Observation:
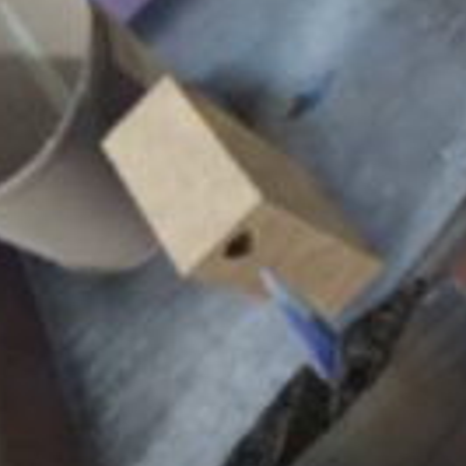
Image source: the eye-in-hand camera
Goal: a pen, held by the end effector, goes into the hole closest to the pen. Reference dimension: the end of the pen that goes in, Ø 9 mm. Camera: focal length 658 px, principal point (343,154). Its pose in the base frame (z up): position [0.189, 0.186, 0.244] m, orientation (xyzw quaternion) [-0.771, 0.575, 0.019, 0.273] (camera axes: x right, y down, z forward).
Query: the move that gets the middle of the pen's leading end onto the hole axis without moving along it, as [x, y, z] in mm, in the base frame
[0.3, -0.2, 3.0]
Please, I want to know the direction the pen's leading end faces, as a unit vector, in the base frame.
[0.48, 0.87, 0.12]
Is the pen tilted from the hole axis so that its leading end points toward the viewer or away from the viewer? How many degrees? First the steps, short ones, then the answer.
Leading end at (260,267)
20 mm back along its center line: (309,326)
If it were straight, that would be at (302,327)
The difference has a component of 3.5 px away from the viewer
At about 1.6 px/mm, that's 3.5 / 1.6 = 2.2 mm
Its tail end leans asin(2.2 / 20) = 6° that way, so its leading end points toward the viewer
So: 6° toward
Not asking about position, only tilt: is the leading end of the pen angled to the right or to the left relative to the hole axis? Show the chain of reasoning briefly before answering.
Leading end at (260,267)
20 mm back along its center line: (309,326)
If it were straight, that would be at (302,327)
The difference has a component of 5.9 px to the right
At about 4.22 px/mm, that's 5.9 / 4.22 = 1.4 mm
Its tail end leans asin(1.4 / 20) = 4° that way, so its leading end points to the left
So: Left
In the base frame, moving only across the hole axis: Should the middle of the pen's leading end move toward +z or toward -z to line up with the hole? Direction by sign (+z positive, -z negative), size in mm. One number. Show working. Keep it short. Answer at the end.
Move to the right ≈ -0.4 mm, along [0.83, -0.51, -0.22]
Move away from the viewer ≈ -3.0 mm, along [-0.19, 0.11, -0.98]
z: -0.4 × -0.22 + -3.0 × -0.98 = 3.0 mm
So: +3.0
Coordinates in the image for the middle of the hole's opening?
(242,244)
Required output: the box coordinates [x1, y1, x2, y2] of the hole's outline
[224, 229, 259, 258]
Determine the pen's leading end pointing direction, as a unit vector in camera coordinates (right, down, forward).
[-0.64, -0.64, 0.42]
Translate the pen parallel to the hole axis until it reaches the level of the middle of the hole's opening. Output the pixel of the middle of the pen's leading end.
(247,248)
